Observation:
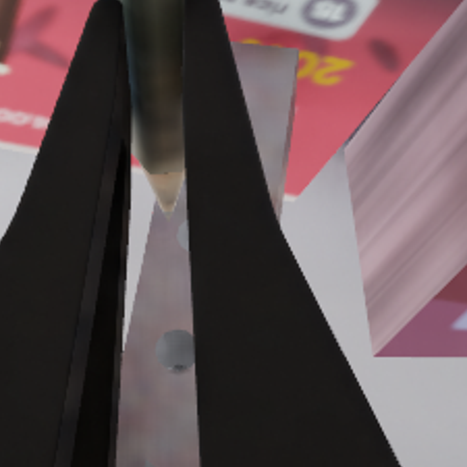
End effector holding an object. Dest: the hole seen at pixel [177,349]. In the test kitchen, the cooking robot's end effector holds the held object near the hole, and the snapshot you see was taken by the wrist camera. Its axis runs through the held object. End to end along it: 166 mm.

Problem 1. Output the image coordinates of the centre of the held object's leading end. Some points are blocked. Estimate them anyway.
(168, 222)
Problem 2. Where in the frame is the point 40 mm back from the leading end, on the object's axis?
(156, 20)
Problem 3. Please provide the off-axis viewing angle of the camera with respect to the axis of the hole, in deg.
24.8 deg
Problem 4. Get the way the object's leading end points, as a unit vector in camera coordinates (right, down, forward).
[0.06, 0.68, 0.73]
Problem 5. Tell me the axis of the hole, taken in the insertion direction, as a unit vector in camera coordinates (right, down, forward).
[0.07, 0.62, 0.78]
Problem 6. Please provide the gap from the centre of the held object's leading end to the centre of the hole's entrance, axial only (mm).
19 mm
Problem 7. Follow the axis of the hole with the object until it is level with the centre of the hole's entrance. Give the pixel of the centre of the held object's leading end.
(173, 288)
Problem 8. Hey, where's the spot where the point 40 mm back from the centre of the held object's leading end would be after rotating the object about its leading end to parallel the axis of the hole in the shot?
(154, 41)
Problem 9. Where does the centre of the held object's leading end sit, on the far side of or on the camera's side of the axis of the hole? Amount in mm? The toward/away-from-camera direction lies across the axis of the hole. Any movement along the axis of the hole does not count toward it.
far side, 10 mm
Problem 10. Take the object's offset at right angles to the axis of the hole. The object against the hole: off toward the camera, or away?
away
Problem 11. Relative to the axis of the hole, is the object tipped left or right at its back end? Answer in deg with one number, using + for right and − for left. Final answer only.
+0.5
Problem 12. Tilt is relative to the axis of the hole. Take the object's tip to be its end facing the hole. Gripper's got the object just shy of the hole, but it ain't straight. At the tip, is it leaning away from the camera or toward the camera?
Toward
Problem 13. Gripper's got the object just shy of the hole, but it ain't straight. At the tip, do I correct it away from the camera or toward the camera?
Away
